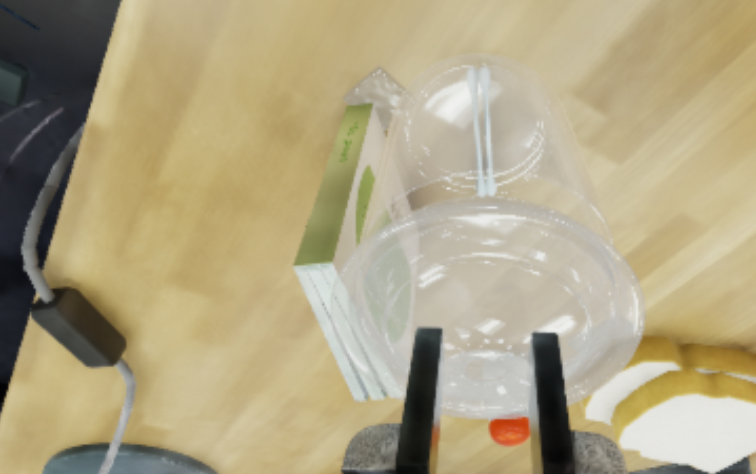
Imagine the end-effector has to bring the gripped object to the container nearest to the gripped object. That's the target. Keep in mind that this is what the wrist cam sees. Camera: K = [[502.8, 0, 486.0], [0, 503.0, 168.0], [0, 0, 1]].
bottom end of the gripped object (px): [487, 300]
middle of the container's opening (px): [487, 269]
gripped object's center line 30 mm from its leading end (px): [485, 385]
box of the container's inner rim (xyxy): [361, 173, 610, 339]
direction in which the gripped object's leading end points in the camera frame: [0.02, -0.54, 0.84]
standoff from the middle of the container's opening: 17.0 mm
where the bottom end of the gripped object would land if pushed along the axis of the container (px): [485, 260]
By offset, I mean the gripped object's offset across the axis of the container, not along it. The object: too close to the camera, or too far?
Too close
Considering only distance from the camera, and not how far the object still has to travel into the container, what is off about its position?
It is too close to the camera
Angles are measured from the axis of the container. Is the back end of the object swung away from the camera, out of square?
No
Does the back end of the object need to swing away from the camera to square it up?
Yes
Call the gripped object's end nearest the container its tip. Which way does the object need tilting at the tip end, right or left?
Left
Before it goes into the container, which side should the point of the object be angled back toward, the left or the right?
It should be angled back toward the left.
